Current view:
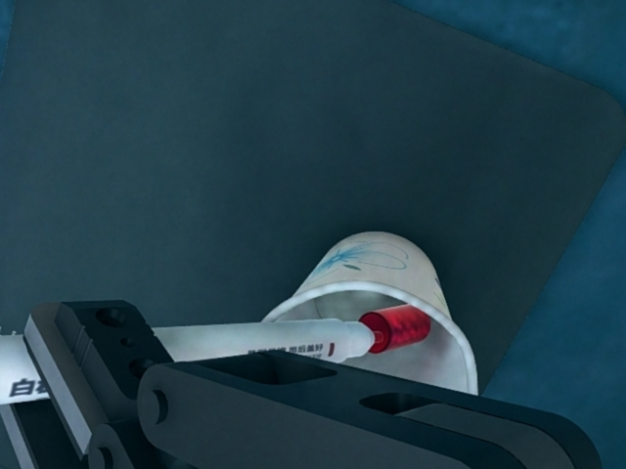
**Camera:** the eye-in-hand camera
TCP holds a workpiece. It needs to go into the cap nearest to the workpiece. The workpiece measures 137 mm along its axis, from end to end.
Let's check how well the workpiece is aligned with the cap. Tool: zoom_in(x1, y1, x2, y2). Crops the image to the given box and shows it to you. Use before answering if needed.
zoom_in(310, 290, 430, 410)
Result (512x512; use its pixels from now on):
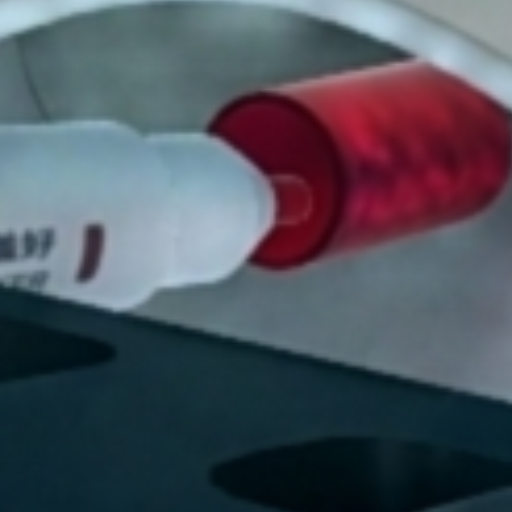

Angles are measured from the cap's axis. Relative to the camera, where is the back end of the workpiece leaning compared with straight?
Away from the camera

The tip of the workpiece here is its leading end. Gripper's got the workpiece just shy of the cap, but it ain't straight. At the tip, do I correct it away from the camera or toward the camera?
Away

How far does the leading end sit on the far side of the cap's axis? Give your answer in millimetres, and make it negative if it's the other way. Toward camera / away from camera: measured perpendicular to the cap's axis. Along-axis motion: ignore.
-6

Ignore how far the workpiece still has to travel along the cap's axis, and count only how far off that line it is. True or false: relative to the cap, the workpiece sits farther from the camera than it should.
False

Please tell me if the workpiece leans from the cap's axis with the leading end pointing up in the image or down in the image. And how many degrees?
Down, 6°

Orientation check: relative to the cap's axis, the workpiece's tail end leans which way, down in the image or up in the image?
Up

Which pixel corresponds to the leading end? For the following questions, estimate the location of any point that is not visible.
(300, 198)

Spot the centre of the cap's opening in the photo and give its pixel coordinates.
(268, 181)

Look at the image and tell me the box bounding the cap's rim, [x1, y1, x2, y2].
[204, 103, 334, 259]

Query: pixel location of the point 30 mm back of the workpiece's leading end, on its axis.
(56, 219)

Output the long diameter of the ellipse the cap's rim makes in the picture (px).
158 px

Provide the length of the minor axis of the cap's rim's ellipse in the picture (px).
128 px

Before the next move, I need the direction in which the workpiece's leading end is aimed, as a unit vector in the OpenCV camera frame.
[0.70, 0.07, 0.71]

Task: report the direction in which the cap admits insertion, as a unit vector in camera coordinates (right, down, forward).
[0.63, 0.00, 0.78]

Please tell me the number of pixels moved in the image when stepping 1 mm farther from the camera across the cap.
9.5

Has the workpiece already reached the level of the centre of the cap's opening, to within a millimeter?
No

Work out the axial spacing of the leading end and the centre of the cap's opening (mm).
4 mm

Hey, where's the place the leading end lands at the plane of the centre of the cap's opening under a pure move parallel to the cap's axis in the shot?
(327, 191)
